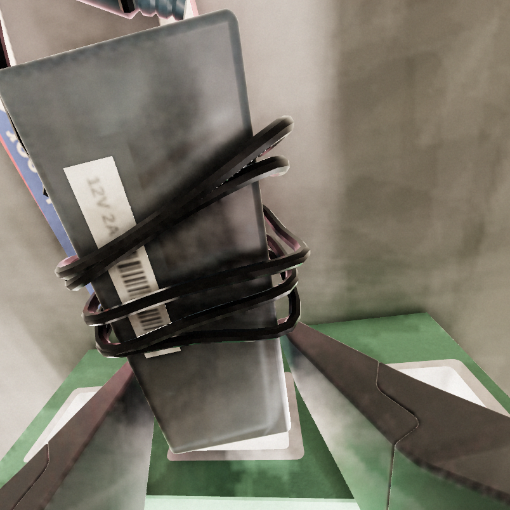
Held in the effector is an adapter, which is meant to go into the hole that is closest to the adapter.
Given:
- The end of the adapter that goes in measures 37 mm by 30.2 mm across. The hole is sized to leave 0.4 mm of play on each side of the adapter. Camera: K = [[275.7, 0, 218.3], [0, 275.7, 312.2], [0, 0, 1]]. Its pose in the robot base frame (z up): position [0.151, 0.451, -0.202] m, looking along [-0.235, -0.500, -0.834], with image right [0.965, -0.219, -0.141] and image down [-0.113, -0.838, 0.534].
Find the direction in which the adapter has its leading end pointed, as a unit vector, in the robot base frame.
[0.00, -1.00, 0.02]
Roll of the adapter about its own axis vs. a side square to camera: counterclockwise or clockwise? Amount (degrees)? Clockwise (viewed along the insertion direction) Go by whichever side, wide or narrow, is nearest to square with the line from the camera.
clockwise, 7°
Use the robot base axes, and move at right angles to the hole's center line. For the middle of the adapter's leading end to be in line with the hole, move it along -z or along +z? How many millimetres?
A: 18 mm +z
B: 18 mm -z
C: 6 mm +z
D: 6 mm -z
D
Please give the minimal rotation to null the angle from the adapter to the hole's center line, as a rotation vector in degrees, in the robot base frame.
[1, 0, 0]
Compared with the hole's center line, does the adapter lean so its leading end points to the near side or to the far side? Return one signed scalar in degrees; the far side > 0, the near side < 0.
-1
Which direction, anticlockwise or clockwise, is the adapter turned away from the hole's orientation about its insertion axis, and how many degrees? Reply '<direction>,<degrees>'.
anticlockwise,11
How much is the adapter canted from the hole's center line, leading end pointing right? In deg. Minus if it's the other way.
-1
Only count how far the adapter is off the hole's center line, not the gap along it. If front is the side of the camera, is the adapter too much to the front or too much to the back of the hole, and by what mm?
Too much to the front, 6 mm.
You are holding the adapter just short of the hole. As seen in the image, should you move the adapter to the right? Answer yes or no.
Yes
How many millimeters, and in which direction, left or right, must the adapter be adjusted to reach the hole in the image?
2 mm, right
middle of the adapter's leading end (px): x=227, y=406
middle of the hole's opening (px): x=235, y=411
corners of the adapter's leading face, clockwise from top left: x=178, y=386, x=269, y=367, x=293, y=433, x=172, y=457
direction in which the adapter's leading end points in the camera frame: [0.21, 0.85, 0.48]
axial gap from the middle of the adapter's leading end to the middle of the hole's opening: 10 mm
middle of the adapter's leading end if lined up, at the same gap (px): x=229, y=392
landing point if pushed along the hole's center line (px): x=233, y=425
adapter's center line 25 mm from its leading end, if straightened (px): x=210, y=351
